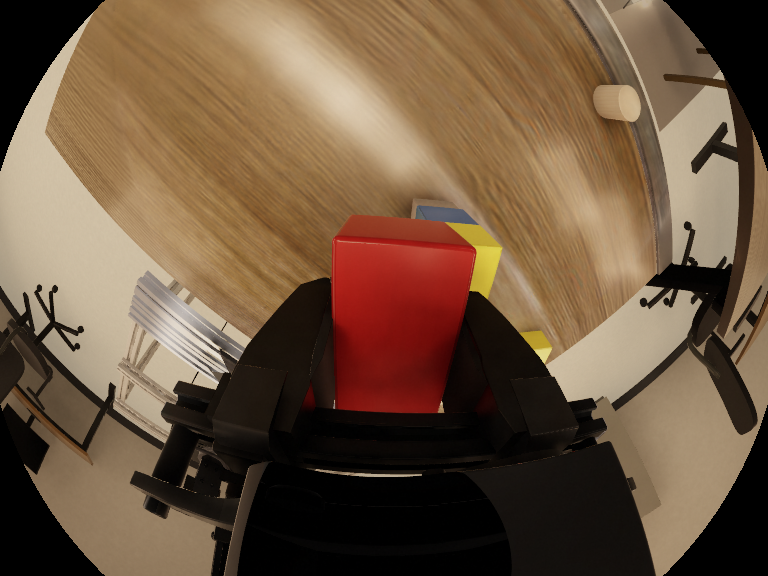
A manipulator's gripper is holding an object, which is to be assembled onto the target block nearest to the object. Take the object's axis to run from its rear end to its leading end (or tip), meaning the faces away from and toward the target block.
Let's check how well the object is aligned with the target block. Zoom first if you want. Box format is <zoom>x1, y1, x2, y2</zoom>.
<zoom>180, 40, 610, 470</zoom>
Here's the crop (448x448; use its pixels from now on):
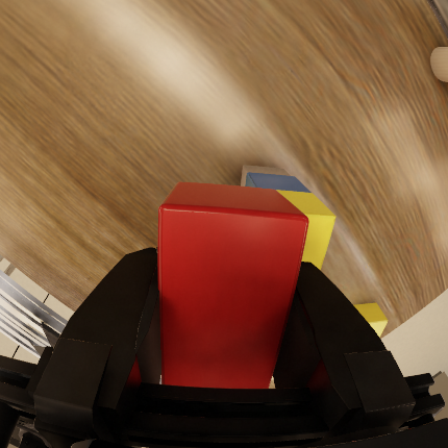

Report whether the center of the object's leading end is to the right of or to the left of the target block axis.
Left

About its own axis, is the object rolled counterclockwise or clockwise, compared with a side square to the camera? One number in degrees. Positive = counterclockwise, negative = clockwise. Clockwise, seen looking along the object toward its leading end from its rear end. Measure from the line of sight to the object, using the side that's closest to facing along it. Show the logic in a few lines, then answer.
Across its leading end, its midline runs from (172, 274) to (264, 279)
Square to the camera, that would run from (173, 279) to (265, 274)
So it's rolled about 8° clockwise
So: -8

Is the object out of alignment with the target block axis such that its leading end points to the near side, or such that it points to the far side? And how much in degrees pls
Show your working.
If it were straight, the object would be seen about 37° from end-on
It's seen about 27° from end-on
Its rear end leans 37 - 27 = 10° to the near side, so its leading end points to the far side
So: Far side, 10 degrees

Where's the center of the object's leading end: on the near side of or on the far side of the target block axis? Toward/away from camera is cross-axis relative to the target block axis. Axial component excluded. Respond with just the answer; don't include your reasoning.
Near side

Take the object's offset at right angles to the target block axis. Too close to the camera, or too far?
Too close.

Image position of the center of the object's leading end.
(219, 277)

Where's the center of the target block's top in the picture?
(290, 275)

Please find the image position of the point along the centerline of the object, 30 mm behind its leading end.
(222, 334)

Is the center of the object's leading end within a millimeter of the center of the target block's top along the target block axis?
No

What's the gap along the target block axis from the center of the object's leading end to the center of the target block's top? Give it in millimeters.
23.9 mm

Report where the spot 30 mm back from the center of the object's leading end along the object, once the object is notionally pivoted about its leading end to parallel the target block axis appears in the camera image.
(227, 347)

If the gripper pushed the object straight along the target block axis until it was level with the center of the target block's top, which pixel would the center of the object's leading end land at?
(215, 241)

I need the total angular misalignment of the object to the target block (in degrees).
9 degrees
